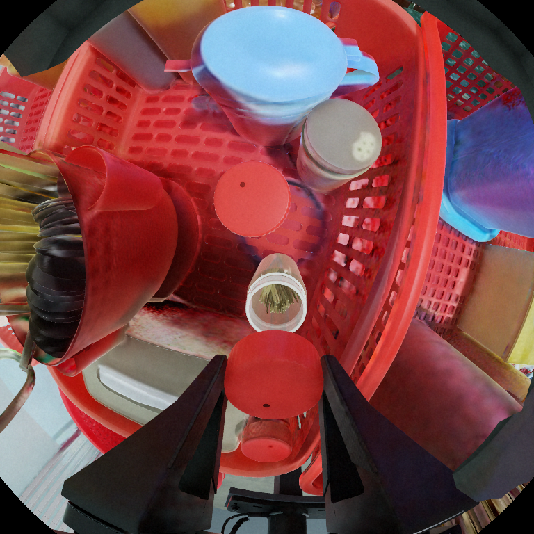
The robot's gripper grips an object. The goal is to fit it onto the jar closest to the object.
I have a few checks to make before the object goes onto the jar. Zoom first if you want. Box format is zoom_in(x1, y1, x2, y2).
zoom_in(160, 230, 350, 420)
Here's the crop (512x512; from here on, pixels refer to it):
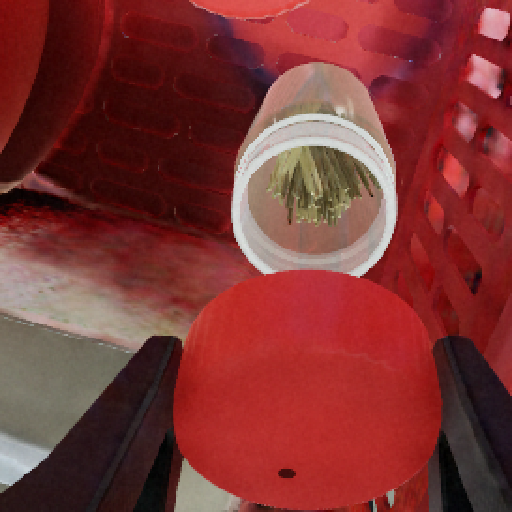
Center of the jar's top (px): [313, 217]
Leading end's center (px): [307, 368]
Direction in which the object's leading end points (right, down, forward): [0.04, -0.34, 0.94]
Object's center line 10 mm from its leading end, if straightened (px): [306, 403]
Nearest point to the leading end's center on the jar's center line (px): [309, 289]
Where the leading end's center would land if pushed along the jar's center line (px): [312, 284]
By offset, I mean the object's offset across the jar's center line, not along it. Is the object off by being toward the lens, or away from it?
Away from the lens, 16 mm.
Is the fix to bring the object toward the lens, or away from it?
Toward the lens, 16 mm.
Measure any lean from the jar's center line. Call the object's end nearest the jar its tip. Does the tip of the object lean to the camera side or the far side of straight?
It leans to the camera side, by 9°.
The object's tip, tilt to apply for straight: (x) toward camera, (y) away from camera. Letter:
y
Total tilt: 9°
